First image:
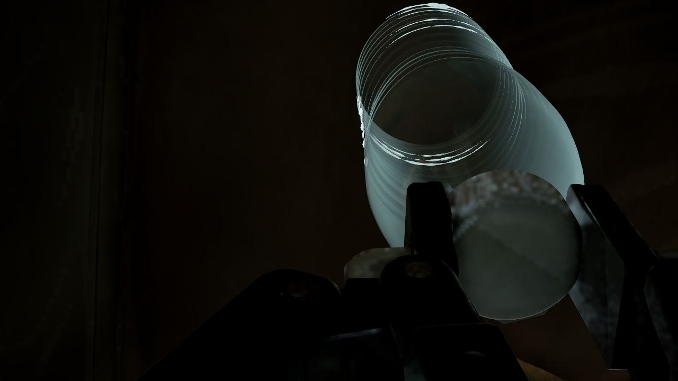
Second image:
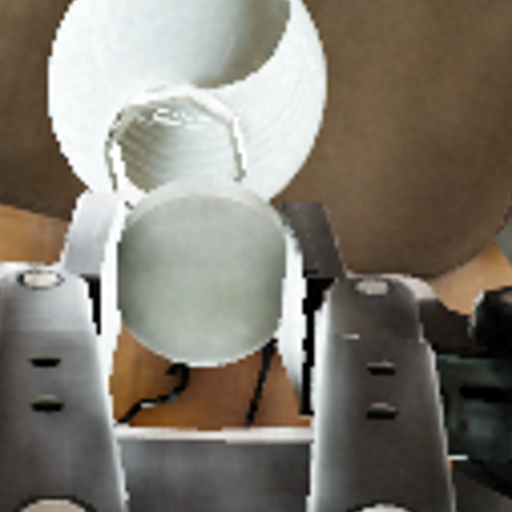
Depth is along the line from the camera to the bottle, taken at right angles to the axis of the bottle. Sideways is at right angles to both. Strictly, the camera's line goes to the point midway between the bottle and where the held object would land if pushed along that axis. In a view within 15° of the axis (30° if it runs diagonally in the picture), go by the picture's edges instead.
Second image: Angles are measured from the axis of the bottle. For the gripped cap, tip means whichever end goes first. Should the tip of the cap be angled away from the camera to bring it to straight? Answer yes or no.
no
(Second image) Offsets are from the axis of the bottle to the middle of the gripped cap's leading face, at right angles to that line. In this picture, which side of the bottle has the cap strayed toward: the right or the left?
It has strayed toward the right.
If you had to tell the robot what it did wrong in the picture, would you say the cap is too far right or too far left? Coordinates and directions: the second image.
I'd say it's too far right.
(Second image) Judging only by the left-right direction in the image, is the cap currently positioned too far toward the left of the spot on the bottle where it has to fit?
No
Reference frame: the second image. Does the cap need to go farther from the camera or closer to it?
Closer to the camera, by 14.3 mm.
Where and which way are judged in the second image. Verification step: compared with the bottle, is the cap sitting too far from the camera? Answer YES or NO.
YES
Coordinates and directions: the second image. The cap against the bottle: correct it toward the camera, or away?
toward the camera
